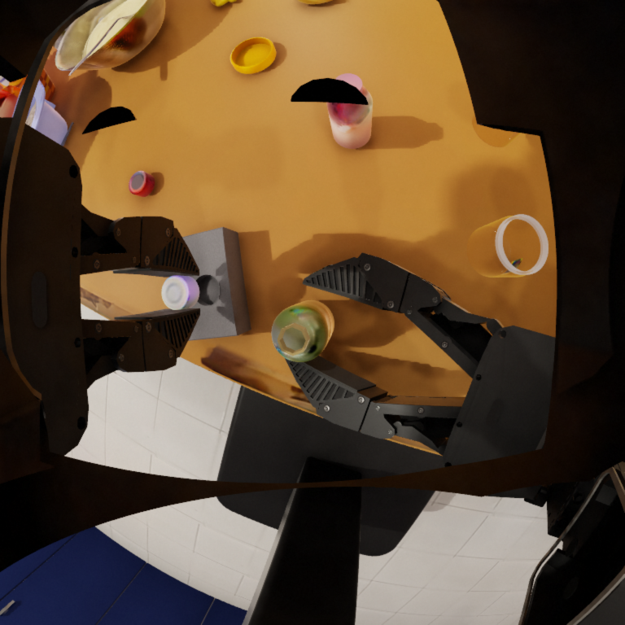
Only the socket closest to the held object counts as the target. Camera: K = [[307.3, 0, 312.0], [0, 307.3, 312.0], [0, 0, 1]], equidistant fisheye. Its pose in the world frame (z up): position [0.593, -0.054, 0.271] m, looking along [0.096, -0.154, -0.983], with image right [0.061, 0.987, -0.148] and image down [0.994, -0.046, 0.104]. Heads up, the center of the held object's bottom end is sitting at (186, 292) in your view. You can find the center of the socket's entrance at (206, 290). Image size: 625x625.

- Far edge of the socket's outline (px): (193, 291)
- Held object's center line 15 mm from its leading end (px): (174, 292)
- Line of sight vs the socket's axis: 28 deg
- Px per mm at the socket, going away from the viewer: 1.1
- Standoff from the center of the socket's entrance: 25.1 mm
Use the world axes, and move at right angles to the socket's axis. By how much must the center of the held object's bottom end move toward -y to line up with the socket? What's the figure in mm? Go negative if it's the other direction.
-2.9
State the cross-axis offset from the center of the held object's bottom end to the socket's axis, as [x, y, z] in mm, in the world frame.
[-0.1, 2.9, 0.0]
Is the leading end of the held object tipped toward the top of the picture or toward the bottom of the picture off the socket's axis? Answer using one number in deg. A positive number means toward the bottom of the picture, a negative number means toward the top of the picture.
1
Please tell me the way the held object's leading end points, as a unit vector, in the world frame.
[0.01, -0.02, -1.00]
